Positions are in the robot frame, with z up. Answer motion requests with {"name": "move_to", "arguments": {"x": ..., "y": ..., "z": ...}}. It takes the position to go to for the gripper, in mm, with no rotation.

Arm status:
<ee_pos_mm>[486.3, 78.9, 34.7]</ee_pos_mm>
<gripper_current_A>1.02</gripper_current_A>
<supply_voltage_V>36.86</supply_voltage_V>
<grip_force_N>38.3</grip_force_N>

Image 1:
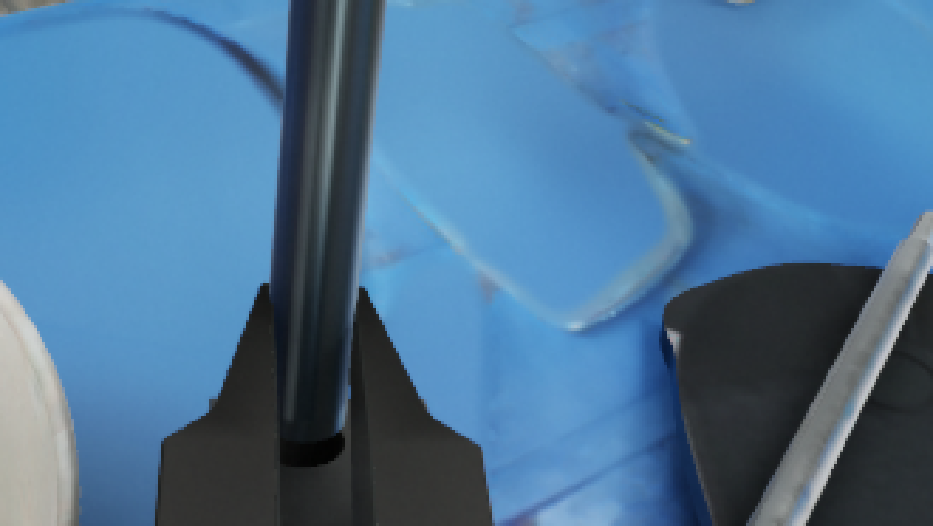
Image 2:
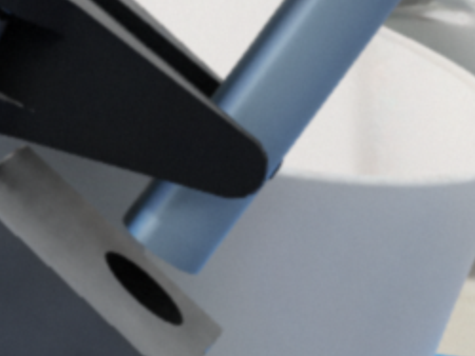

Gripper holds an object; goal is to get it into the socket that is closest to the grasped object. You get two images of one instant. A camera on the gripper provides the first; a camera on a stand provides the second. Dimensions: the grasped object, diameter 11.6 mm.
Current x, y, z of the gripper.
[486.3, 78.9, 34.7]

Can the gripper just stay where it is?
{"name": "move_to", "arguments": {"x": 486.3, "y": 78.9, "z": 34.7}}
